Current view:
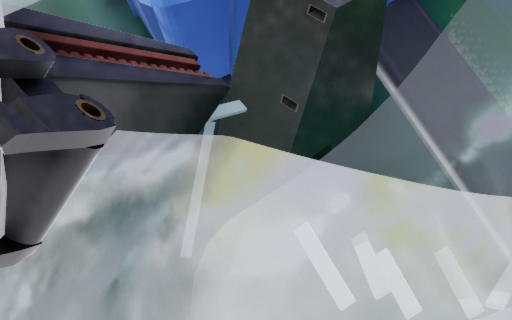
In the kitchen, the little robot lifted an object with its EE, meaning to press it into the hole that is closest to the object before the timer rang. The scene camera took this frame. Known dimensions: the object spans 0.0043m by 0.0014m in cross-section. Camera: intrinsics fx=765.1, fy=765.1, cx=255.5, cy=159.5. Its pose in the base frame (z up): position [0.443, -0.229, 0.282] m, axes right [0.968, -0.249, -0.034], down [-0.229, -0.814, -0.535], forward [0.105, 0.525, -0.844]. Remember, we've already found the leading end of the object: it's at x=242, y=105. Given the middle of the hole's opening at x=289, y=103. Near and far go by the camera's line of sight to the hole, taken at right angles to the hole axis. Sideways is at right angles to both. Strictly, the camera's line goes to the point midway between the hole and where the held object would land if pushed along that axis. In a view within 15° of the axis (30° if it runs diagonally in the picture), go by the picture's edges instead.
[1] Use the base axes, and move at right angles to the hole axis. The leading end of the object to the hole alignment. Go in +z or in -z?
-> -z

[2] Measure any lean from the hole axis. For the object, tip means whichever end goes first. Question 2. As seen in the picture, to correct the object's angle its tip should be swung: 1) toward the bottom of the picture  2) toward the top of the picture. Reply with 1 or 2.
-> 2

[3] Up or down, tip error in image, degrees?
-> Down 10°
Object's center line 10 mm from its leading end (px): x=223, y=110

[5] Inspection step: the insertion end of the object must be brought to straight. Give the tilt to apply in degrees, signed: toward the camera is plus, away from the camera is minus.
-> 6°
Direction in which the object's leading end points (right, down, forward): [0.61, -0.21, 0.77]

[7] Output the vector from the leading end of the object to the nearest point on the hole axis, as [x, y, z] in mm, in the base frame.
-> [2.4, -6.0, -3.8]

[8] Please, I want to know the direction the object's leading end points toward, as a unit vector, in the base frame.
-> [0.71, 0.42, -0.56]

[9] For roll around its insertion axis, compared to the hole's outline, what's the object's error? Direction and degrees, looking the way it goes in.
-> Clockwise 15°

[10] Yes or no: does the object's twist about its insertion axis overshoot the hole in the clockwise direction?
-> Yes

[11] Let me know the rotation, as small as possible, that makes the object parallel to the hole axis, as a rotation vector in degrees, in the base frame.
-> [8, -7, 5]
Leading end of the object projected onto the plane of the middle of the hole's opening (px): x=278, y=85
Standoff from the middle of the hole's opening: 21 mm
